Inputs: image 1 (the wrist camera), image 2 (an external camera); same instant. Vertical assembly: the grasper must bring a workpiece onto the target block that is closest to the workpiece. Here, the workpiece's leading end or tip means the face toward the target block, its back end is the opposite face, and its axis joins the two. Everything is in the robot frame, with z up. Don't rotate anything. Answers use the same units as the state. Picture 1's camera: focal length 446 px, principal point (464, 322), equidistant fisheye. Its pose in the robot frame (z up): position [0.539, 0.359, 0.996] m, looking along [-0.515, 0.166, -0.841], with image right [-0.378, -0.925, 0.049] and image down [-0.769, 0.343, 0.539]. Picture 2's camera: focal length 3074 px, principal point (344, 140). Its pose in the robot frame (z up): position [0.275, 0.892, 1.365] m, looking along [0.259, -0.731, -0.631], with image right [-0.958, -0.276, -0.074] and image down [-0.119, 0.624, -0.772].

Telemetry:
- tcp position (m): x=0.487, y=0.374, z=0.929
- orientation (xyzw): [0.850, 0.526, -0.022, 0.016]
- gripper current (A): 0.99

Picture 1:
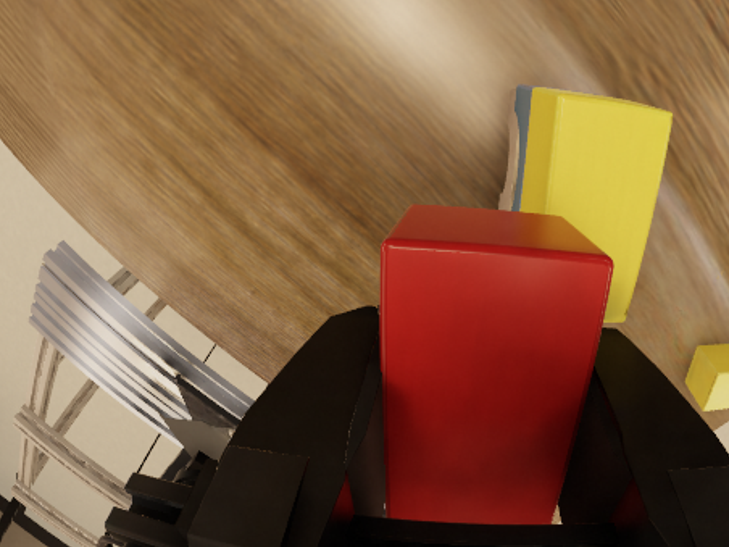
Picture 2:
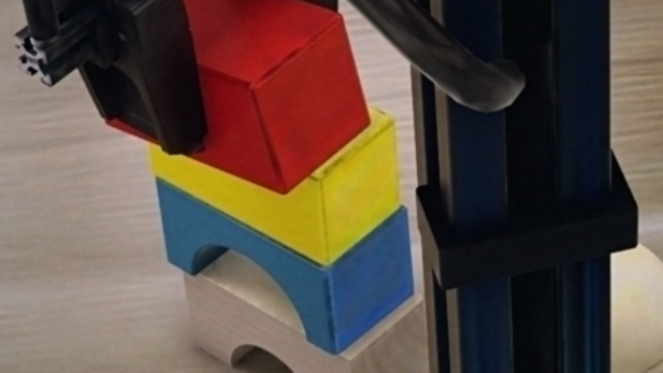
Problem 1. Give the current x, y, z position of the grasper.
x=0.487, y=0.374, z=0.929

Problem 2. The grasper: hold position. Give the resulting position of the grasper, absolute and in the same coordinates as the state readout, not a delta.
x=0.487, y=0.374, z=0.929
